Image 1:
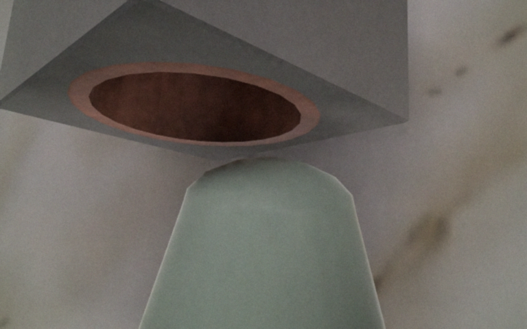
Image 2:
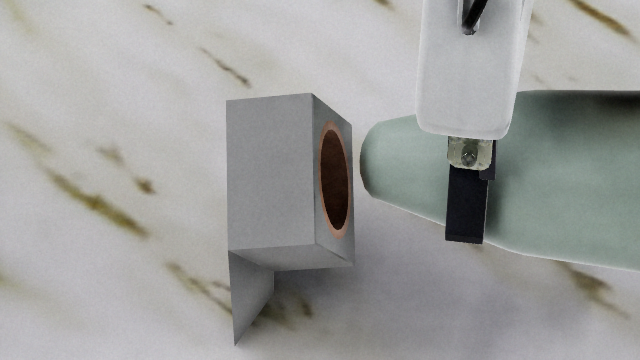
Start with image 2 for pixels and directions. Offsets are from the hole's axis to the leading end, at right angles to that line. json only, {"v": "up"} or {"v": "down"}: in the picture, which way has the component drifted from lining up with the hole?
{"v": "up"}
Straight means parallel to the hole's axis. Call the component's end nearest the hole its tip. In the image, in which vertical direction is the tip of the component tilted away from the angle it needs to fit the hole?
Up
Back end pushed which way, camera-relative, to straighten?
Toward the camera.
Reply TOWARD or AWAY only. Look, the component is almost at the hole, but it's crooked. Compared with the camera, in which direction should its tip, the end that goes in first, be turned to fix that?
AWAY
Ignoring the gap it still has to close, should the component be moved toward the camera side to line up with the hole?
Yes
